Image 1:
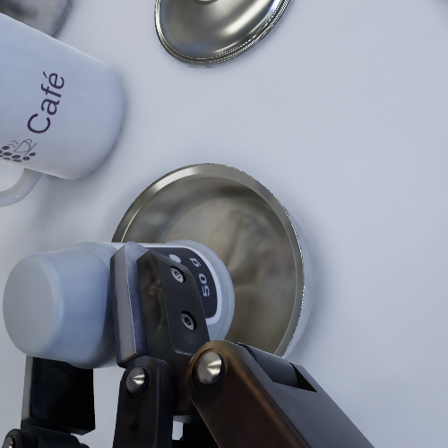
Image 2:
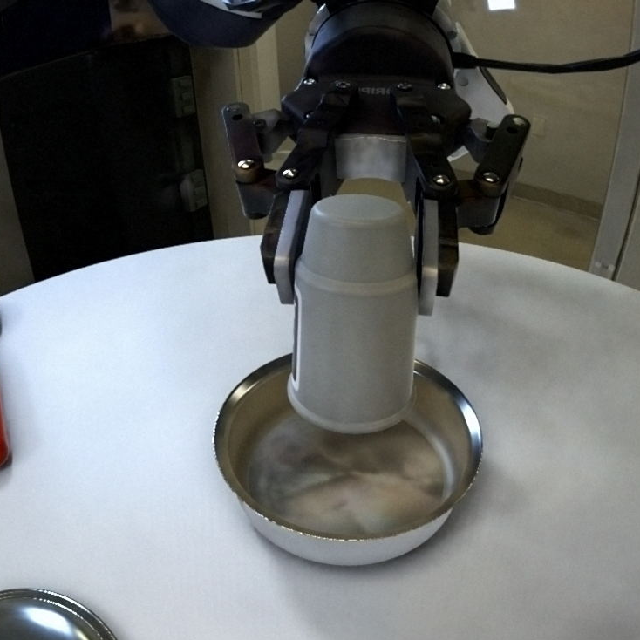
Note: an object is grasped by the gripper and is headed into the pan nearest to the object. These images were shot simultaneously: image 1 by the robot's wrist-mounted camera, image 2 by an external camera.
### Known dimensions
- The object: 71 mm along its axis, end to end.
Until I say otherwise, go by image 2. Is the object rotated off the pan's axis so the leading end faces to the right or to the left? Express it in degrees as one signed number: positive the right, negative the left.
-1
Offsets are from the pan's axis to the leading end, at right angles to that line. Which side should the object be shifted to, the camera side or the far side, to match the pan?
The camera side, 7.9 mm.
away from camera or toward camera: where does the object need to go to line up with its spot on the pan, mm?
toward camera, 7.9 mm
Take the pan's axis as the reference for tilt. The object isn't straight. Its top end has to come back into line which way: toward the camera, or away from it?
toward
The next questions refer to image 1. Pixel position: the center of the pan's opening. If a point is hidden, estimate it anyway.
(187, 284)
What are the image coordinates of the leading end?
(183, 301)
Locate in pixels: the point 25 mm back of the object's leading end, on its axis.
(139, 303)
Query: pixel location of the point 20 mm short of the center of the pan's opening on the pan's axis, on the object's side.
(155, 283)
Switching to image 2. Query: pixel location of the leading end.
(351, 393)
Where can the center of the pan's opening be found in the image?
(348, 424)
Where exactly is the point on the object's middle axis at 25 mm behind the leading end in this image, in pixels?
(354, 335)
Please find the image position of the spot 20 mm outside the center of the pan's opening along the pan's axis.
(350, 382)
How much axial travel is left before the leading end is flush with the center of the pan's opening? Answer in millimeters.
8.4 mm
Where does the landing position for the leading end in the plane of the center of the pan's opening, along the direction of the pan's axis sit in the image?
(350, 410)
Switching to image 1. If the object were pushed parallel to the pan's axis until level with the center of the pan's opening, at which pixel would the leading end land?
(196, 301)
